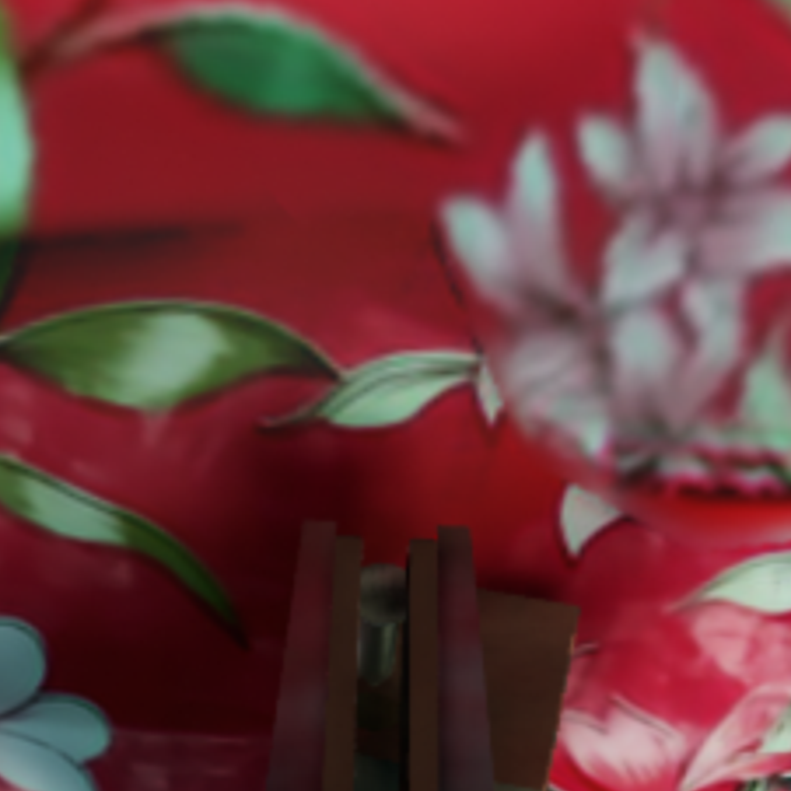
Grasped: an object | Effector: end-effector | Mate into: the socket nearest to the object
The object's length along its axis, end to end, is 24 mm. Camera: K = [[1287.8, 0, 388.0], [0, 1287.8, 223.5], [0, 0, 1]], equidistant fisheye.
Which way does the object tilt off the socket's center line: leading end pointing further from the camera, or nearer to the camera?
Further

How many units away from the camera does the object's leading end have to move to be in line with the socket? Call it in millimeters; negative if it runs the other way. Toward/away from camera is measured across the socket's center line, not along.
-5

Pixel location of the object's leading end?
[373, 685]

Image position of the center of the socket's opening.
[371, 711]

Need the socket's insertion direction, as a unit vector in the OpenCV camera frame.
[-0.09, 0.95, 0.29]

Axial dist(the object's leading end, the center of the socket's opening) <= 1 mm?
Yes

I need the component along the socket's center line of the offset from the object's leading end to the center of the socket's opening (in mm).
0 mm

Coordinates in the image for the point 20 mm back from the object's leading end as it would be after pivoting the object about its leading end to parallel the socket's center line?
[387, 557]

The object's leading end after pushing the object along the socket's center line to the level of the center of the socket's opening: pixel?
[372, 688]
